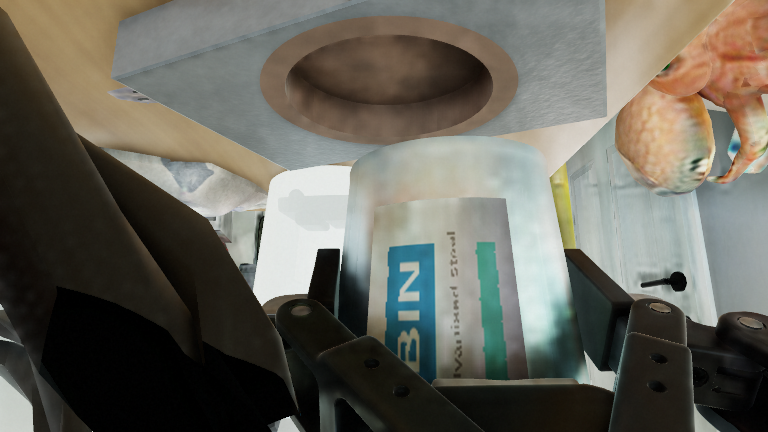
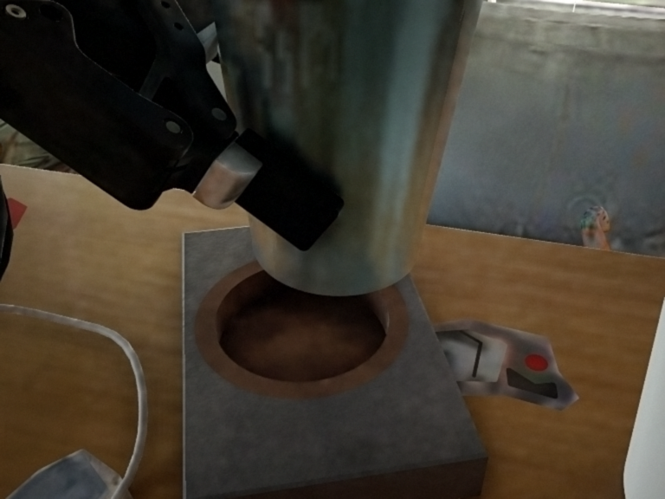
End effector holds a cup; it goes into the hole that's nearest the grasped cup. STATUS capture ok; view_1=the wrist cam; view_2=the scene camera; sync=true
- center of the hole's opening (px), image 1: (388, 96)
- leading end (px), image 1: (446, 171)
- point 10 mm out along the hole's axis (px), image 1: (389, 124)
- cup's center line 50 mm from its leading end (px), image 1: (452, 323)
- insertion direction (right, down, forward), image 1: [0.00, -0.97, 0.25]
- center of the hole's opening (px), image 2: (302, 316)
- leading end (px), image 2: (336, 242)
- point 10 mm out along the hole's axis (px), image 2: (301, 296)
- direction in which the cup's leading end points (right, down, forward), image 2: [-0.03, 0.80, 0.60]
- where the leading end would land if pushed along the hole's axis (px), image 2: (336, 288)
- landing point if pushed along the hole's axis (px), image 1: (443, 108)
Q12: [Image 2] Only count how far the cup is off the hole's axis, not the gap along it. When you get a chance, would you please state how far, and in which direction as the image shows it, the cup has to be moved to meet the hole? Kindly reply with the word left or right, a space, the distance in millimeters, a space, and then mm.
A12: left 13.8 mm
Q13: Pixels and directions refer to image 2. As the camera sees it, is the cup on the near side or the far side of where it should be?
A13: the far side
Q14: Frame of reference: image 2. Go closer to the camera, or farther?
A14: Closer.
